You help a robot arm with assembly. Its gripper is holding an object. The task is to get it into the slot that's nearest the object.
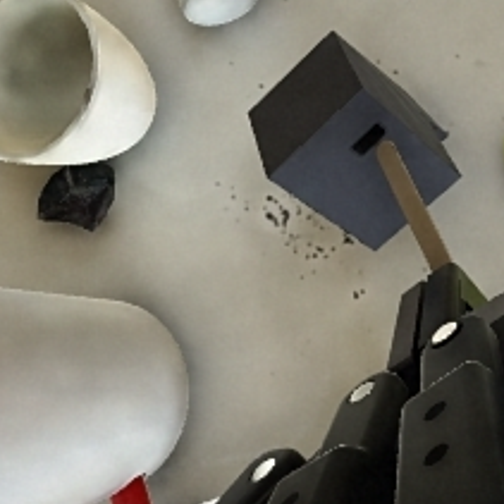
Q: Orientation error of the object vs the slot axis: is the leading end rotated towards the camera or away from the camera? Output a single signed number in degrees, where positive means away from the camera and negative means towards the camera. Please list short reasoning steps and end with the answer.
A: Leading end at (381, 144)
30 mm back along its center line: (422, 228)
If it were straight, that would be at (417, 214)
The difference has a component of 16.2 px away from the camera
At about 3.06 px/mm, that's 16.2 / 3.06 = 5.3 mm
Its tail end leans asin(5.3 / 30) = 10° that way, so its leading end points towards the camera
Final answer: -10
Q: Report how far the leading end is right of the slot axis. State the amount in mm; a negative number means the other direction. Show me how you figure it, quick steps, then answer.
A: Leading end at (381, 144), slot at (369, 140)
Gap along the axis ≈ 1.2 mm
Pushed straight in, it lands at (380, 141)
Its miss has a component of 9.4 px right
Scale that way ≈ 3.83 px/mm
Offset = 9.4 / 3.83 = 2.5 mm
Final answer: 2.5
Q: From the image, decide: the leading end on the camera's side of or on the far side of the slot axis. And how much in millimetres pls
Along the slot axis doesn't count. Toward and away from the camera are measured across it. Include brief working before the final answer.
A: Leading end at (381, 144), slot at (369, 140)
Gap along the axis ≈ 1.2 mm
Pushed straight in, it lands at (380, 141)
Its miss has a component of 6.4 px away from the camera
Scale that way ≈ 3.09 px/mm
Offset = 6.4 / 3.09 = 2.1 mm
Final answer: 2.1 mm to the far side
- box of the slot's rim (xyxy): [352, 124, 385, 154]
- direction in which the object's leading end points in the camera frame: [-0.36, -0.74, 0.57]
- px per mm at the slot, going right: 3.8
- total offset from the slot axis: 3.2 mm
